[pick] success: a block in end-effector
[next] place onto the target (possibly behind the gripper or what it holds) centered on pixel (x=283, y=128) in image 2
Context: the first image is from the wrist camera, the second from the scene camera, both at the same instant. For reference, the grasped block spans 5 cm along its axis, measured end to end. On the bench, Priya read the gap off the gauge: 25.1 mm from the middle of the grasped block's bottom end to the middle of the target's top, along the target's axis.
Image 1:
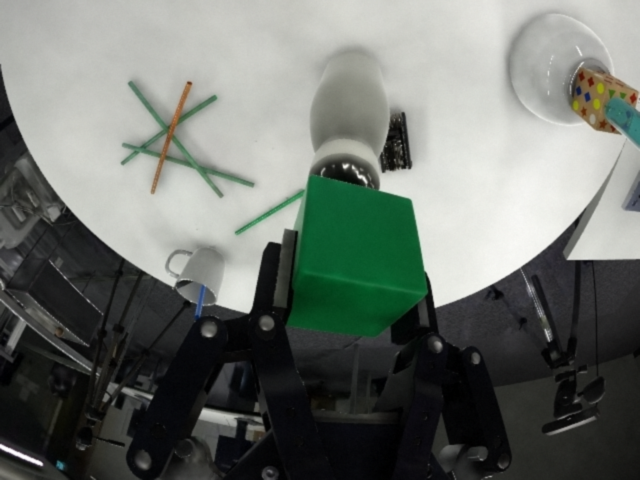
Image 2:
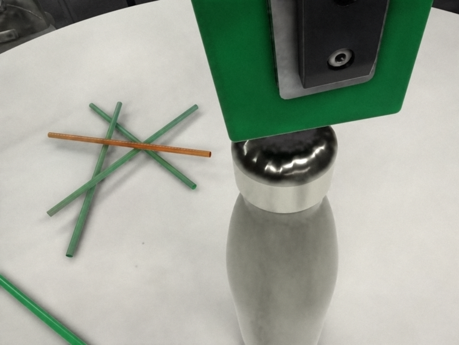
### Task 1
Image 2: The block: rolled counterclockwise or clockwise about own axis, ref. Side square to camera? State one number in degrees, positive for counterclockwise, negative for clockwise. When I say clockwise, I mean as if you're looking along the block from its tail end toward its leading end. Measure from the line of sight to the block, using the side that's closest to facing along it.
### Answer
10
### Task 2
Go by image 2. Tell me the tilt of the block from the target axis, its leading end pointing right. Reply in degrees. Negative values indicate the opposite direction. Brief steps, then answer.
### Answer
Leading end at [298, 75]
10 mm back along its center line: [297, 50]
If it were straight, that would be at [299, 48]
The difference has a component of 2.2 px left
At about 3.28 px/mm, that's 2.2 / 3.28 = 0.7 mm
Its tail end leans asin(0.7 / 10) = 4° that way, so its leading end points right
Answer: 4
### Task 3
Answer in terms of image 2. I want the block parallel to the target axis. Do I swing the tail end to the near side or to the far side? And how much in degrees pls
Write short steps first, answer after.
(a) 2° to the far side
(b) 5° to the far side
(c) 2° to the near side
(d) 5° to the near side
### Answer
If it were straight, the block would be seen about 54° from end-on
It's seen about 49° from end-on
Its tail end leans 54 - 49 = 5° to the near side, so its leading end points to the far side
Answer: b
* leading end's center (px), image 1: [346, 220]
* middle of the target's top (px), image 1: [342, 194]
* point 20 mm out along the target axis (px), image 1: [340, 217]
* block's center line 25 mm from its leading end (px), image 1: [346, 262]
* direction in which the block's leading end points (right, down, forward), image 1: [0.05, -0.79, 0.61]
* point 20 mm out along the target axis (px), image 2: [285, 85]
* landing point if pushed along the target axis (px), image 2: [295, 130]
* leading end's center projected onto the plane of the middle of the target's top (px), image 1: [348, 190]
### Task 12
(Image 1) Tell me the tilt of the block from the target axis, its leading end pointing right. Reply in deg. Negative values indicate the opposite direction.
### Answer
-3
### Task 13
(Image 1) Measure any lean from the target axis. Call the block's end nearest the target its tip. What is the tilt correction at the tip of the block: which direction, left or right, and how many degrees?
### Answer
Right, 3°
